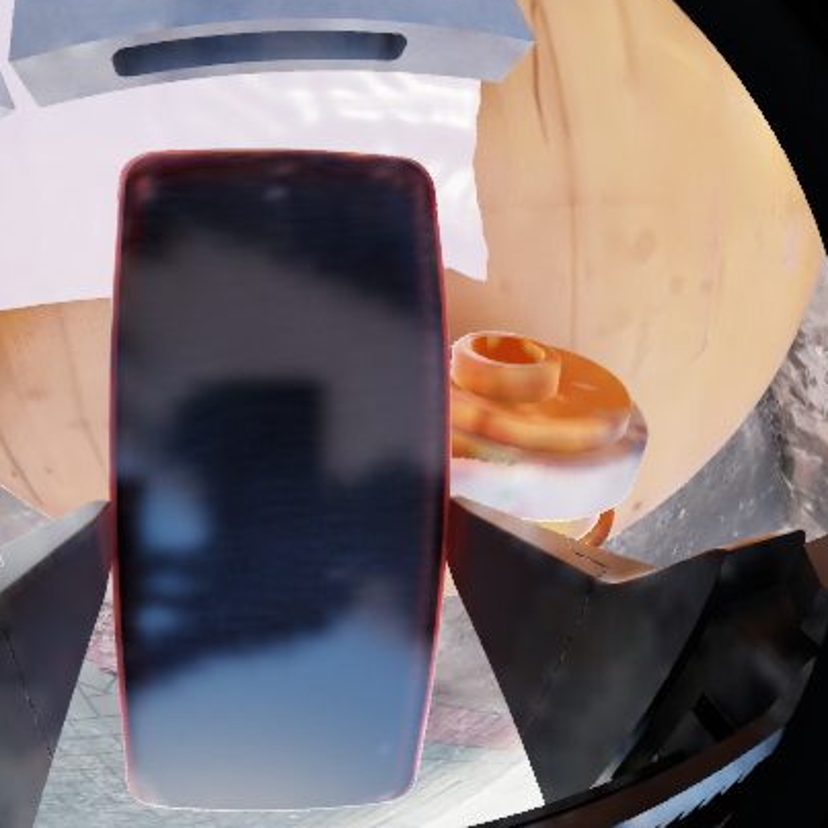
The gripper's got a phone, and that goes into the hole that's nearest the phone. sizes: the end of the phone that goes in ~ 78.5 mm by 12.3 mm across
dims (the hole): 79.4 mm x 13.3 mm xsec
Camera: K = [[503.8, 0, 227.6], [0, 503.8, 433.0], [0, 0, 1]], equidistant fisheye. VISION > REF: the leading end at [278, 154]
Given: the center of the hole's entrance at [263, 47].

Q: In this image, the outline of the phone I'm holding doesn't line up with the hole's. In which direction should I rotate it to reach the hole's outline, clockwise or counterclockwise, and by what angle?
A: Clockwise, 2°.
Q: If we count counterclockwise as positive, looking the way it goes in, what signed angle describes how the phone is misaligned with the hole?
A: 2°
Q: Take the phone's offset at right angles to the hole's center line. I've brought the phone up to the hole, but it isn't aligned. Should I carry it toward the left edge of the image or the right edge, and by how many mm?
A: The right edge, 2 mm
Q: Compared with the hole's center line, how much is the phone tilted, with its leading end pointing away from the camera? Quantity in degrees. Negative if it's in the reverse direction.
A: 4
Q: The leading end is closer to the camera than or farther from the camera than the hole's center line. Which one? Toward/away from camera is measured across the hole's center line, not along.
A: farther
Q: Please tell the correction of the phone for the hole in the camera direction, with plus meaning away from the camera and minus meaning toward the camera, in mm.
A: -5 mm
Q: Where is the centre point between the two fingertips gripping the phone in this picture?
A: [274, 523]
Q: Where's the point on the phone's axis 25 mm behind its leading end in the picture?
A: [281, 243]
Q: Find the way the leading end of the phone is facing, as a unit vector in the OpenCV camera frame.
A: [0.00, -1.00, 0.00]
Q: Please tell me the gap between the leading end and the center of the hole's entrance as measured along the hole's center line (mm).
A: 32
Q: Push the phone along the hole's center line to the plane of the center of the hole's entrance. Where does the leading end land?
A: [260, 58]
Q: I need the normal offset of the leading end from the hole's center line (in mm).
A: 5
